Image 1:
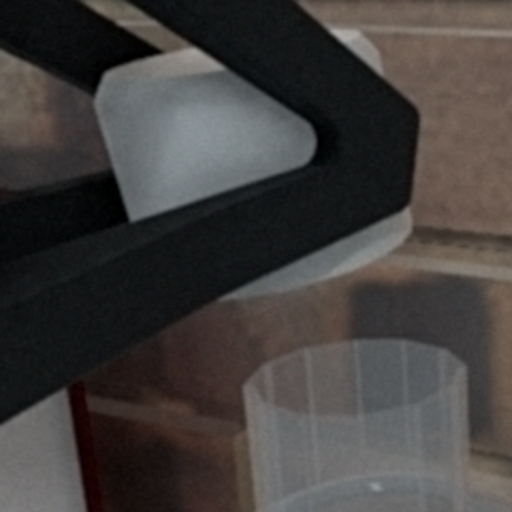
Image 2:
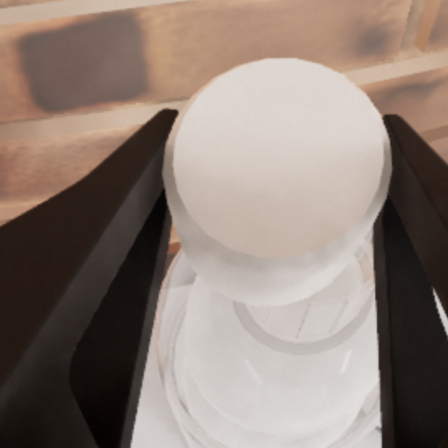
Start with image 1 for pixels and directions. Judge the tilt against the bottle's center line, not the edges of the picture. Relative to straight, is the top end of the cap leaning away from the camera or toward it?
It leans 4.4 degrees toward the camera.
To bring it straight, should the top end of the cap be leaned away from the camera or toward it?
Lean it 4.4 degrees away from the camera.
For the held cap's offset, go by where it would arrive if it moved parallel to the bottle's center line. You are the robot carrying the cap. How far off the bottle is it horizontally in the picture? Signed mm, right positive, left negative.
-8.9 mm
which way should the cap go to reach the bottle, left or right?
right
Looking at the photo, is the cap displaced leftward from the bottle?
Yes
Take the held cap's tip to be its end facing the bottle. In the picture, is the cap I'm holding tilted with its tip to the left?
No
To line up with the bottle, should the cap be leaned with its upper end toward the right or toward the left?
Its upper end should be leaned toward the right.
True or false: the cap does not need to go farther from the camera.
True
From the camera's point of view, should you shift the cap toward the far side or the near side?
The near side
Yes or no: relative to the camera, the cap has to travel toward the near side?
Yes
